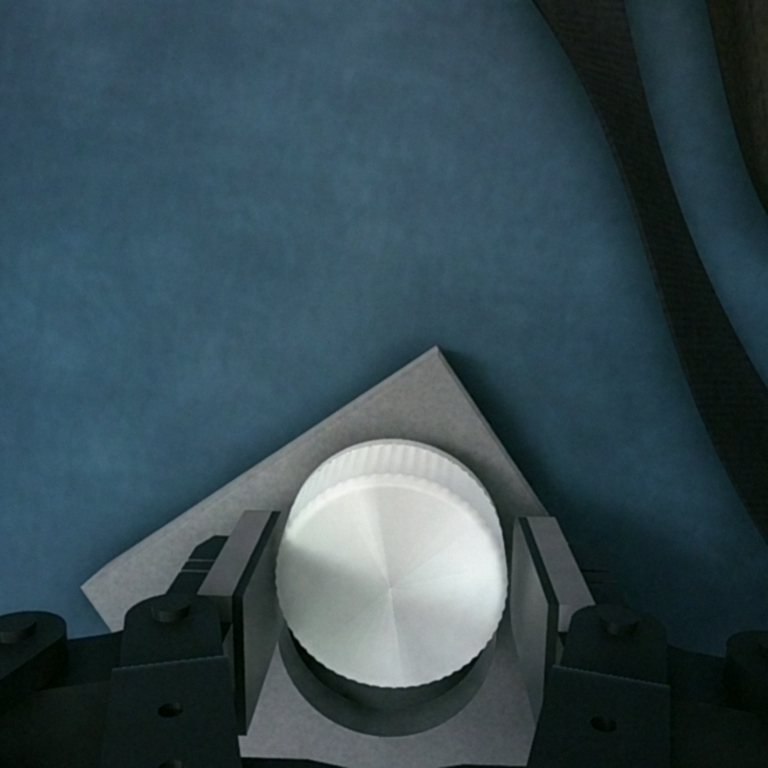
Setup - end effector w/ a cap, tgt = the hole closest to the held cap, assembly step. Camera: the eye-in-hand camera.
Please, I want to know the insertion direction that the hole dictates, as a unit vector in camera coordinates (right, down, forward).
[0.04, -0.10, 0.99]
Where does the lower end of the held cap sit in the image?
(394, 540)
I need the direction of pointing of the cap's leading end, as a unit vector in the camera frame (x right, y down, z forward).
[0.04, -0.25, 0.97]
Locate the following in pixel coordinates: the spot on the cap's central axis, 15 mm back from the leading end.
(392, 577)
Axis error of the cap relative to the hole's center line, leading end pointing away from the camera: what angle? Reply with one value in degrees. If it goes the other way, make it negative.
-8.6
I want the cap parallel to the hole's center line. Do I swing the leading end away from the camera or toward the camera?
away
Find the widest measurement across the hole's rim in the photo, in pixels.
221 px
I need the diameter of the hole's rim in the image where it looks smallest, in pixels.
211 px
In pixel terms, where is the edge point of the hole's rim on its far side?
(376, 737)
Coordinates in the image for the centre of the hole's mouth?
(385, 631)
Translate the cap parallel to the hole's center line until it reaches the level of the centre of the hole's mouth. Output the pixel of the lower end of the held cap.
(395, 533)
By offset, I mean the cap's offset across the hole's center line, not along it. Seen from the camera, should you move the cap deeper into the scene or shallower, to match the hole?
Deeper
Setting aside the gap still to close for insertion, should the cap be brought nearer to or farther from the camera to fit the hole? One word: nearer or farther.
farther
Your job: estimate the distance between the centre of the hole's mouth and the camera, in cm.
17.6 cm
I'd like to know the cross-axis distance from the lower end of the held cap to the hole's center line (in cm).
2.0 cm
